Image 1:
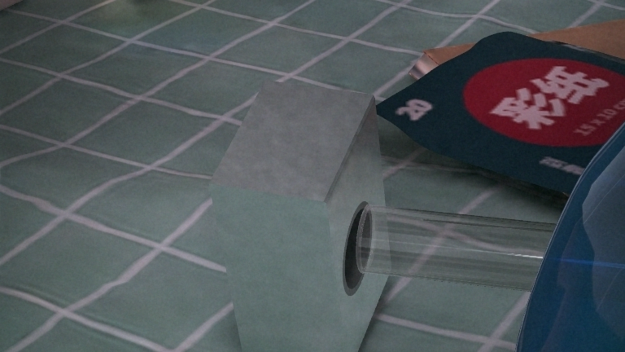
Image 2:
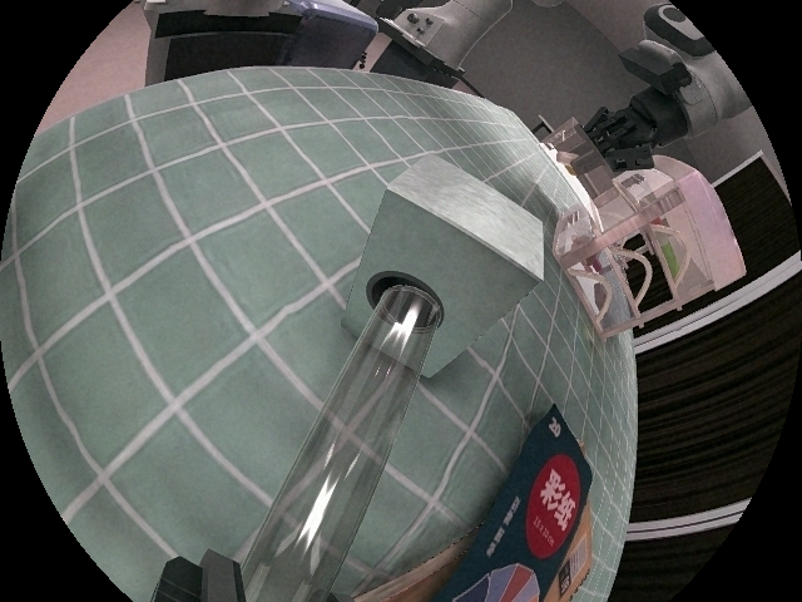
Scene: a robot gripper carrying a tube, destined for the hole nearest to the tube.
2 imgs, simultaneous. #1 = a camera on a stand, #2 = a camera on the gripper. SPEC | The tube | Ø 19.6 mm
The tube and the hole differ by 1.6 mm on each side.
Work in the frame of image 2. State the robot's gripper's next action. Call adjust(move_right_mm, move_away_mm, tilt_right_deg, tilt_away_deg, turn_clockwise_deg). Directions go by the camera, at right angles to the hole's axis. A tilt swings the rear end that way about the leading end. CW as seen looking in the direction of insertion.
adjust(-2.5, 1.9, -4, 1, 0)
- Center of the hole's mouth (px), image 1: (357, 248)
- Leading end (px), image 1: (364, 238)
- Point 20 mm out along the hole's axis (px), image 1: (426, 260)
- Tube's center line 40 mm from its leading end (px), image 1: (506, 253)
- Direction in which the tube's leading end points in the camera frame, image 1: [-0.96, -0.09, 0.27]
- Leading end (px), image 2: (410, 308)
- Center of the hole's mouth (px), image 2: (403, 305)
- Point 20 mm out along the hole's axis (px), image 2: (375, 354)
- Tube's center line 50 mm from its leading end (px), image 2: (339, 466)
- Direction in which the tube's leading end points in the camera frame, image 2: [0.33, -0.69, 0.65]
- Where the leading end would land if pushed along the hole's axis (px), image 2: (412, 305)
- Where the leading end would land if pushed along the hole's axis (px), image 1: (359, 237)
